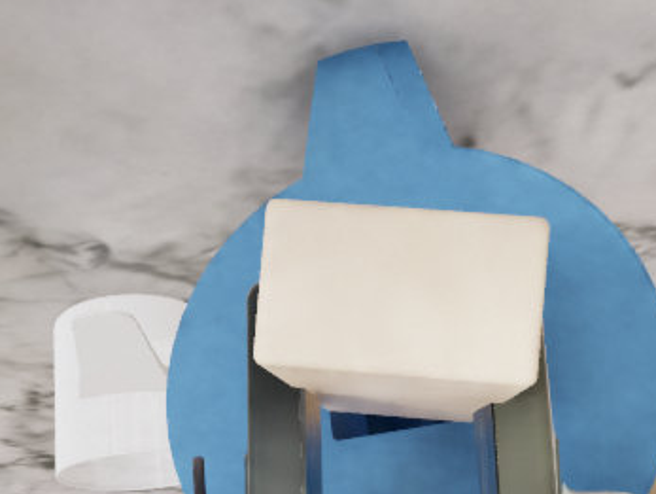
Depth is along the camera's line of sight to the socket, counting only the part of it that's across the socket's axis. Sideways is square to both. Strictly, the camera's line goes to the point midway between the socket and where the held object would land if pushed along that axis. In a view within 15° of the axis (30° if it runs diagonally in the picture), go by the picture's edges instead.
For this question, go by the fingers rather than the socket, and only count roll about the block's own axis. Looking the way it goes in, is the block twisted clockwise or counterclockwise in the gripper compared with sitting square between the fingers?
It's twisted clockwise in the gripper.
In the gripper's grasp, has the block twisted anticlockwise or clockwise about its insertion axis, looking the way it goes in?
Clockwise
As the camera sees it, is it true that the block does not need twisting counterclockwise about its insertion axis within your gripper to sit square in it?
No
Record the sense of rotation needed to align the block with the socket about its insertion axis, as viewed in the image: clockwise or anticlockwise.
anticlockwise
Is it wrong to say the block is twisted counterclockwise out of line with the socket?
Yes
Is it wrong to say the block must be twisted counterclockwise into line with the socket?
No
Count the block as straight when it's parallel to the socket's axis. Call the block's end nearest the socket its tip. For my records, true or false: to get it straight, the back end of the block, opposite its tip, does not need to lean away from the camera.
False
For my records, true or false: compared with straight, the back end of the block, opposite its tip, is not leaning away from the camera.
True
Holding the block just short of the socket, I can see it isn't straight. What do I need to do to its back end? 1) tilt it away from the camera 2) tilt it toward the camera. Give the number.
1
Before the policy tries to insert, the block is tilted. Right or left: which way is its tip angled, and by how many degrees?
Left, 2 degrees
